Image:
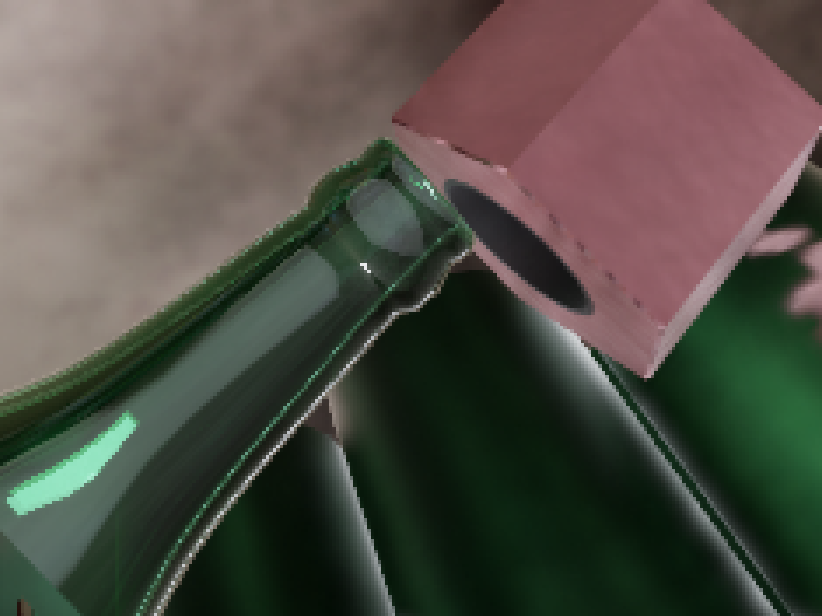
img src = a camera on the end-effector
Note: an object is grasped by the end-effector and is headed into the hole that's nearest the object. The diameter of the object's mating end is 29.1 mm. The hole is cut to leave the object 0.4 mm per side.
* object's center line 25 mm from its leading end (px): (330, 275)
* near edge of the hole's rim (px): (532, 232)
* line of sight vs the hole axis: 76°
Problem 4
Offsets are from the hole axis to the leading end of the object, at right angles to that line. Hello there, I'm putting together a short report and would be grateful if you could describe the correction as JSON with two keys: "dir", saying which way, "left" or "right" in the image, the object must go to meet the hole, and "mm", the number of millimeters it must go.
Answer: {"dir": "right", "mm": 17.7}
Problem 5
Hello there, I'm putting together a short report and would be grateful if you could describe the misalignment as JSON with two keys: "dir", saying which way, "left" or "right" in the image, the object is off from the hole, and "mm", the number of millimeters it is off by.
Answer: {"dir": "left", "mm": 17.7}
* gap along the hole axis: 2.6 mm
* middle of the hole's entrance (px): (513, 245)
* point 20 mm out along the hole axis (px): (441, 329)
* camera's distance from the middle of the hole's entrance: 16.8 cm
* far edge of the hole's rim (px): (498, 256)
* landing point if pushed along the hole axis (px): (438, 176)
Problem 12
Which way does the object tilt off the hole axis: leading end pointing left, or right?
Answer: right
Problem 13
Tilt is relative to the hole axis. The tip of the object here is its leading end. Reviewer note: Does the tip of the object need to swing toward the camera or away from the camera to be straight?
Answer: The tip needs to swing 9° away from the camera.
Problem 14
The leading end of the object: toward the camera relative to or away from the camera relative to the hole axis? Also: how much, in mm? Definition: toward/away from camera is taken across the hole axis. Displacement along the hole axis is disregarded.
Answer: Hard to tell from this view: probably between 8.0 mm toward and 3.0 mm away. A closer look or another angle would help.
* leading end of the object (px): (429, 186)
